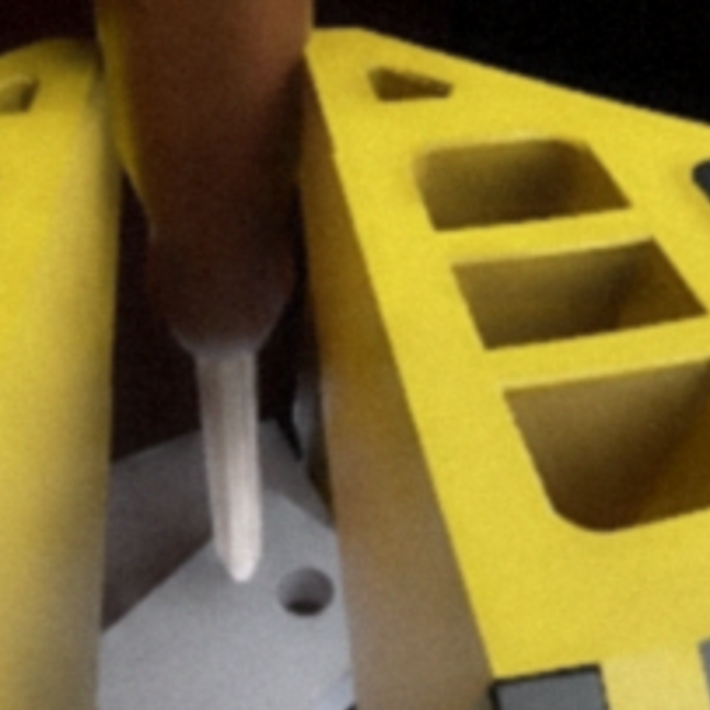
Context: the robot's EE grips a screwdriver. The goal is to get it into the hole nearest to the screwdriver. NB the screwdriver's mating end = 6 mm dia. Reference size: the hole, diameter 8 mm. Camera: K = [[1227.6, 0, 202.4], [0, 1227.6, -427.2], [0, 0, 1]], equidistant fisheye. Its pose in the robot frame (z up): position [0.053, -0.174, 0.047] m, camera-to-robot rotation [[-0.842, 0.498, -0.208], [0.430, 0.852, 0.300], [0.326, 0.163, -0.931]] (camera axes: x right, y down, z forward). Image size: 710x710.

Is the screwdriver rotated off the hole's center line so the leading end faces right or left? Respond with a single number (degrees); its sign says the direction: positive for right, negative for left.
0
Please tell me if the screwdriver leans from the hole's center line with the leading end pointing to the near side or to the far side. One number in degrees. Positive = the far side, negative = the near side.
-1
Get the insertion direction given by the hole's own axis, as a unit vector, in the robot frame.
[0.33, 0.92, -0.21]
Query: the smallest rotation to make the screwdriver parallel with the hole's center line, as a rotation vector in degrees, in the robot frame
[-1, 0, 0]
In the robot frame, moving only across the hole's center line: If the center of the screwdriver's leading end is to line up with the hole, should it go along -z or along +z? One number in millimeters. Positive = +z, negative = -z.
4.9
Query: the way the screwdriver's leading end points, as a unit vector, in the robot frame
[0.34, 0.92, -0.19]
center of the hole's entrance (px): x=305, y=591
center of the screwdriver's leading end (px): x=241, y=571
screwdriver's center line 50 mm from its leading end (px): x=230, y=418
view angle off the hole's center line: 19°
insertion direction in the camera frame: [0.05, 0.92, 0.40]
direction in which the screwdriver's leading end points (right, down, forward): [0.05, 0.92, 0.39]
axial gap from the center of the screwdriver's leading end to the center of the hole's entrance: 4.6 mm
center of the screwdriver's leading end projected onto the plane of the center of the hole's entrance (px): x=242, y=581
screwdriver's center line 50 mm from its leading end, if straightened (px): x=228, y=423
